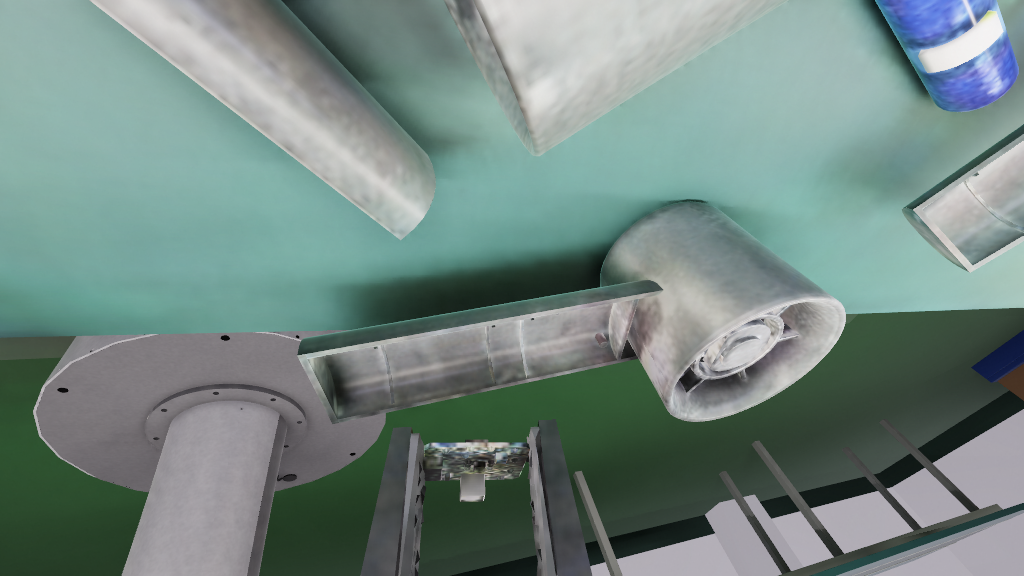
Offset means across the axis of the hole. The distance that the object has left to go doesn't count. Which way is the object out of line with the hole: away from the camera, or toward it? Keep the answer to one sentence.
It is out of line away from the camera.
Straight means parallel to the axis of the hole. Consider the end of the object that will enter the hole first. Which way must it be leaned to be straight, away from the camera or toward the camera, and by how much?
Away from the camera, 2°
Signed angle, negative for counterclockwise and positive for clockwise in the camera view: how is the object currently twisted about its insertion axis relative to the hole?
7°
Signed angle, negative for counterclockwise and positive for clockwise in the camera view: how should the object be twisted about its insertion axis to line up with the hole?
-7°
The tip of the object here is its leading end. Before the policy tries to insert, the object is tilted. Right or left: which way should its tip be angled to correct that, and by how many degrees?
Left, 11 degrees
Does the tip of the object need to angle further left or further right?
Further left
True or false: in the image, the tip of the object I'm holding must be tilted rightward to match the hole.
False
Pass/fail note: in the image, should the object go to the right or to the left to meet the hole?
To the right
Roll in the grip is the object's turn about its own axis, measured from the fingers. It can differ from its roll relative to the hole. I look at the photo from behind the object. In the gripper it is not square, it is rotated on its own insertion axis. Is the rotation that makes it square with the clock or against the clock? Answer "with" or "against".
against
